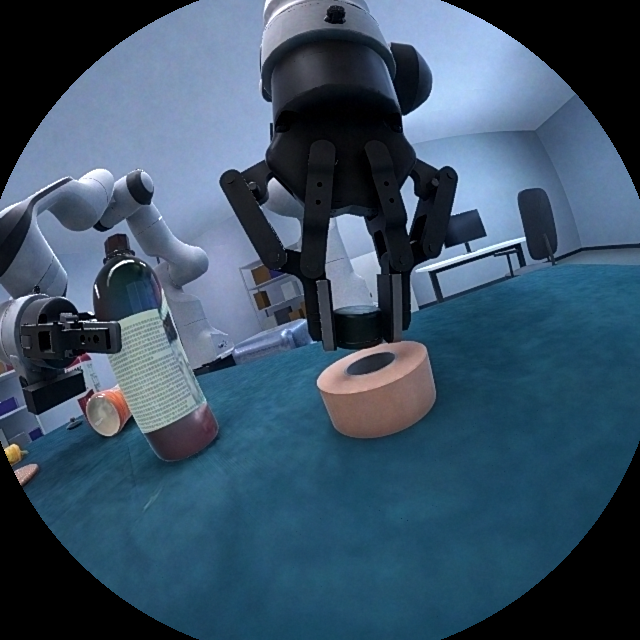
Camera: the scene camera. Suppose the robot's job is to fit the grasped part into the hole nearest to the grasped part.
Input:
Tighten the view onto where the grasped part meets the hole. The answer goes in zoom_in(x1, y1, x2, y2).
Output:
zoom_in(310, 280, 430, 400)
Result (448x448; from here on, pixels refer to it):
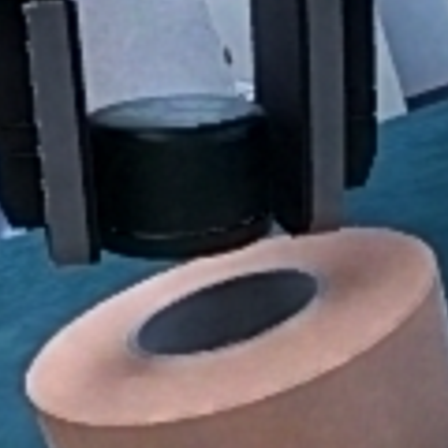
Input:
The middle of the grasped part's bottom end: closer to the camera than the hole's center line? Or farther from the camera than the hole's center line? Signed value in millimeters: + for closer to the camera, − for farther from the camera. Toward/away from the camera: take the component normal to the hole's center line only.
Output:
1.5
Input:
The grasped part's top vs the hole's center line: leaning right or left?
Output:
right
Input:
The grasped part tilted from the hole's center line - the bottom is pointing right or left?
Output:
left
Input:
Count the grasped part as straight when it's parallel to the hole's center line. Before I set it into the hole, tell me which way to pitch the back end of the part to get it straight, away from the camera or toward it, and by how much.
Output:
Away from the camera by 6°
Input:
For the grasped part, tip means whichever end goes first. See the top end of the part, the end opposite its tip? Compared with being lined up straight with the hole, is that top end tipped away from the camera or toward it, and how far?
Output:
Toward the camera, 6 degrees.
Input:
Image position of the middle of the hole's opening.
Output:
(226, 309)
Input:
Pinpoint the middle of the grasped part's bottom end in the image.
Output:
(180, 227)
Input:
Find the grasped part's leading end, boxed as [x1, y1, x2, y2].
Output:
[86, 199, 273, 261]
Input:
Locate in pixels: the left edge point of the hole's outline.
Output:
(135, 339)
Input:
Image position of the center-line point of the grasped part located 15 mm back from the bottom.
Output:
(174, 135)
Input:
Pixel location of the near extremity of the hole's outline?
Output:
(238, 342)
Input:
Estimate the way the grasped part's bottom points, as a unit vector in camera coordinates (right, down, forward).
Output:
[0.10, 0.97, 0.23]
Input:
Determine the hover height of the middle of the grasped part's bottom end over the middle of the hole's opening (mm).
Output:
16.0 mm
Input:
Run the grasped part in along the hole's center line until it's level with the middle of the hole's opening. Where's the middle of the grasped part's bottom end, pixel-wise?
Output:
(210, 318)
